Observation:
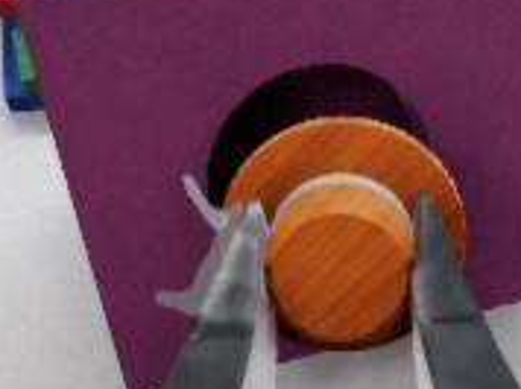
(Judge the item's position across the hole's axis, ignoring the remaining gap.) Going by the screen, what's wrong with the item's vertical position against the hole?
It's low
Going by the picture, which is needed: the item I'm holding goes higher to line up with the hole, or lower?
higher
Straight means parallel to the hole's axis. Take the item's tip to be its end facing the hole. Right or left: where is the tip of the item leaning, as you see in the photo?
right
